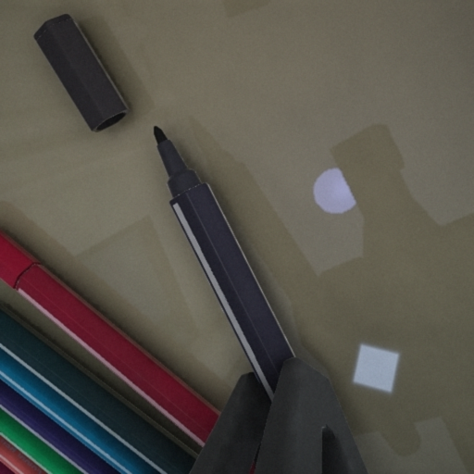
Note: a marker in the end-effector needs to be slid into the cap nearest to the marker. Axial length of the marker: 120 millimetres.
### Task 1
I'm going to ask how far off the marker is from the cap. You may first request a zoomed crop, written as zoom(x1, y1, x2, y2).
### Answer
zoom(60, 0, 300, 240)
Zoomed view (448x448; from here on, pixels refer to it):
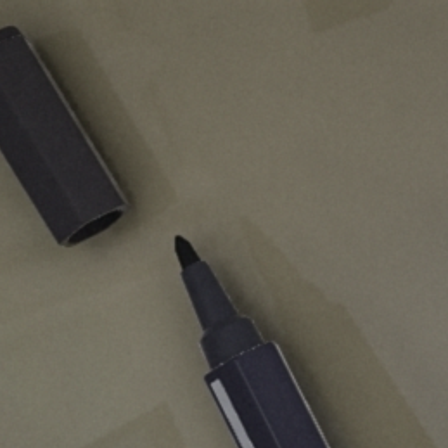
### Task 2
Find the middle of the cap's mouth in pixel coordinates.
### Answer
[95, 226]
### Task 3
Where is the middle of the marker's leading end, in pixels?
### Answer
[176, 234]
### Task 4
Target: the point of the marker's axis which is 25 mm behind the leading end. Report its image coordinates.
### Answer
[266, 412]
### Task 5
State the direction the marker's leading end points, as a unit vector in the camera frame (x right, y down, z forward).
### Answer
[-0.45, -0.89, 0.01]
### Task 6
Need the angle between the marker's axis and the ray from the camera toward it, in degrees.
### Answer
75°
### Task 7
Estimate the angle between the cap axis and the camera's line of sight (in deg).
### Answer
78°
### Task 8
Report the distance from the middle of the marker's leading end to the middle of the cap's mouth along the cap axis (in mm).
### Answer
7.6 mm
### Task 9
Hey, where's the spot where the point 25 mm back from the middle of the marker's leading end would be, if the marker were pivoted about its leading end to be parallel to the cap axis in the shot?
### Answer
[279, 405]
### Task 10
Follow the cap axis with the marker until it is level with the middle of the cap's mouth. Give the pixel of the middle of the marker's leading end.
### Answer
[144, 181]
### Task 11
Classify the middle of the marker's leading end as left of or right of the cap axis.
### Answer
Right
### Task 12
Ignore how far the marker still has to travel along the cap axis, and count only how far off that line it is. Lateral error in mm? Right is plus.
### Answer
8.3 mm
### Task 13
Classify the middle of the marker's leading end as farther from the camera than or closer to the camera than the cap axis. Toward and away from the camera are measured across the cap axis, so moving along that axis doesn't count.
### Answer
Closer
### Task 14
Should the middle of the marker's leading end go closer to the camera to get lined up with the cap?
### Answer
No
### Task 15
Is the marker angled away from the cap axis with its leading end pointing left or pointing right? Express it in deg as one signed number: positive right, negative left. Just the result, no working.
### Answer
5
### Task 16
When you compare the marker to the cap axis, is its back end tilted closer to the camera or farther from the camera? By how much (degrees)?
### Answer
Closer, 6°
